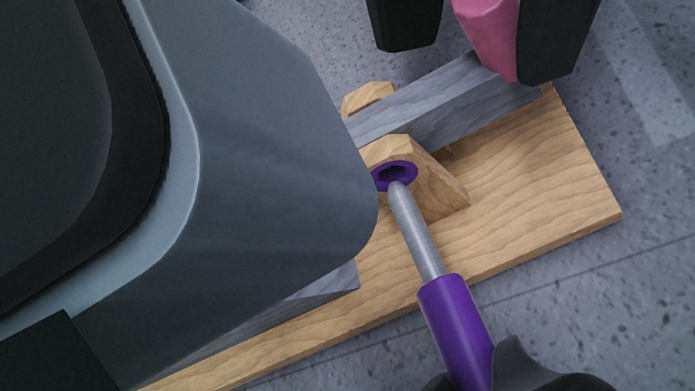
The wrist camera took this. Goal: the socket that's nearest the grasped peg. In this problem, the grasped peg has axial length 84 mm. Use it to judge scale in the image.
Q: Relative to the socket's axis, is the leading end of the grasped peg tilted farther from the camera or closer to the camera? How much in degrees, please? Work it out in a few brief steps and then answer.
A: If it were straight, the grasped peg would be seen about 57° from end-on
It's seen about 63° from end-on
Its back end leans 63 - 57 = 6° farther from the camera, so its leading end points closer to the camera
Answer: 6° closer

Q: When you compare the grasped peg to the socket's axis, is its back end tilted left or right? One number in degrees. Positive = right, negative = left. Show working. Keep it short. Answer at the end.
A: Leading end at (393, 183)
50 mm back along its center line: (458, 328)
If it were straight, that would be at (436, 331)
The difference has a component of 22.1 px right
At about 3.63 px/mm, that's 22.1 / 3.63 = 6.1 mm
Its back end leans asin(6.1 / 50) = 7° that way, so its leading end points left
Answer: 7

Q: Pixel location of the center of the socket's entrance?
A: (392, 175)

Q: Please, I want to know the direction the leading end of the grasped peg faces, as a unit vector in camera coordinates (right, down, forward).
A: [-0.38, -0.81, 0.46]

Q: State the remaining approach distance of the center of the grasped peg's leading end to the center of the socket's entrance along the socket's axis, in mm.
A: 3.0 mm

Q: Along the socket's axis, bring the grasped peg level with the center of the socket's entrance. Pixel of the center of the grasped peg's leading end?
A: (391, 176)
